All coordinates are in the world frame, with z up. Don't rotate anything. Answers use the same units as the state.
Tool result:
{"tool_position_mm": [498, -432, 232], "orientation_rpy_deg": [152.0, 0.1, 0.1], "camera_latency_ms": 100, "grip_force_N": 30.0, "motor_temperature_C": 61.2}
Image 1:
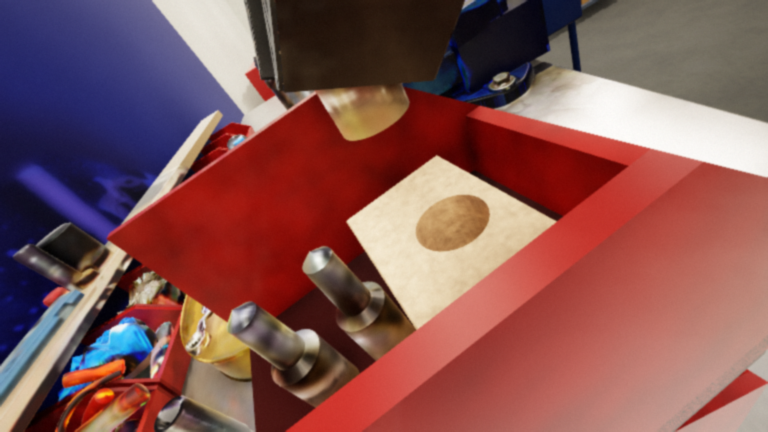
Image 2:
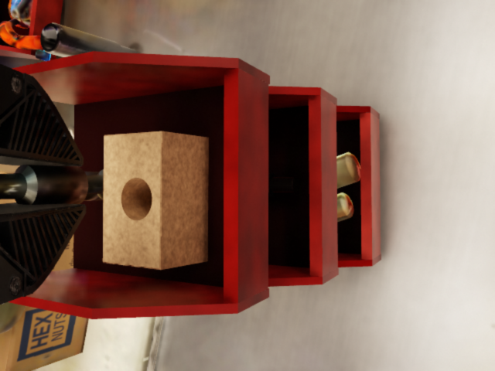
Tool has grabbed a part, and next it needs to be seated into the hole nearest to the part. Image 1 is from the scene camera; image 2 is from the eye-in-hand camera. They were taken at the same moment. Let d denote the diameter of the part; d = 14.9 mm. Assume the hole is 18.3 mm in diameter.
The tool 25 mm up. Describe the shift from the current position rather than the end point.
[0, 0, 25]

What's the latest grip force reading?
30.0 N

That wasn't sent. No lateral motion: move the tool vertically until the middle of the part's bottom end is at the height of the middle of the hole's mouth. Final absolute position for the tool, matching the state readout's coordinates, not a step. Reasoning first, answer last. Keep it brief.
Now at [498, -432, 232]
Move by [0, 0, -30]
x: 498 + 0 = 498
y: -432 + 0 = -432
z: 232 - 30 = 202
Final answer: [498, -432, 202]
